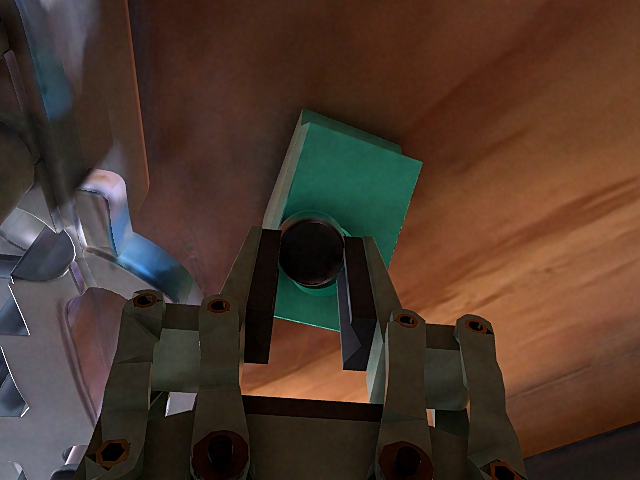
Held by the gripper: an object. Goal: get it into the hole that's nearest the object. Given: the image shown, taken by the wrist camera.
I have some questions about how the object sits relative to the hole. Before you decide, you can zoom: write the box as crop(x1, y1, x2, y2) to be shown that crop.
crop(220, 140, 430, 350)
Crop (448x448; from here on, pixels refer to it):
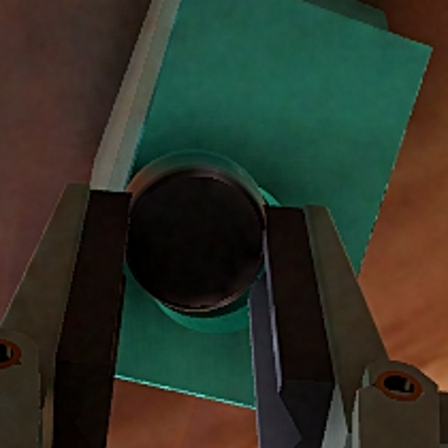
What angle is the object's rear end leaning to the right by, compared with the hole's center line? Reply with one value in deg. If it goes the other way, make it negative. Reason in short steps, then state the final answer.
Leading end at (192, 223)
10 mm back along its center line: (194, 232)
If it were straight, that would be at (204, 232)
The difference has a component of 9.9 px to the left
At about 5.34 px/mm, that's 9.9 / 5.34 = 1.9 mm
Its rear end leans asin(1.9 / 10) = 11° that way, so its leading end points to the right
=> -11
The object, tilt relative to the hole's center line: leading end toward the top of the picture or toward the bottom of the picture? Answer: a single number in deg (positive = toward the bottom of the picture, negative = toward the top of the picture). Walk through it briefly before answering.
Leading end at (192, 223)
10 mm back along its center line: (194, 232)
If it were straight, that would be at (204, 232)
The difference has a component of 0.9 px toward the top of the picture
At about 5.38 px/mm, that's 0.9 / 5.38 = 0.2 mm
Its rear end leans asin(0.2 / 10) = 1° that way, so its leading end points toward the bottom of the picture
=> 1
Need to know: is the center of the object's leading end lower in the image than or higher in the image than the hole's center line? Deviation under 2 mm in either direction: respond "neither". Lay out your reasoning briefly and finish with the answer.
Leading end at (192, 223), hole at (221, 256)
Gap along the axis ≈ 7.1 mm
Pushed straight in, it lands at (185, 217)
Its miss has a component of 41.0 px toward the top of the picture
Scale that way ≈ 4.88 px/mm
Offset = 41.0 / 4.88 = 8.4 mm
=> higher
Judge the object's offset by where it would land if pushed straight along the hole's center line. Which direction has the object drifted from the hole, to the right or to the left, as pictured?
It has drifted to the left.
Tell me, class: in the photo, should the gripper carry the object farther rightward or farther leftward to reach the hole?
It should carry it farther rightward.
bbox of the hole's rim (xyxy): [143, 178, 297, 333]
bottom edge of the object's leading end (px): (193, 296)
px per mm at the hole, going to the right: 4.8
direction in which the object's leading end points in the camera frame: [-0.05, -0.15, 0.99]
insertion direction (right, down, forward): [-0.23, -0.16, 0.96]
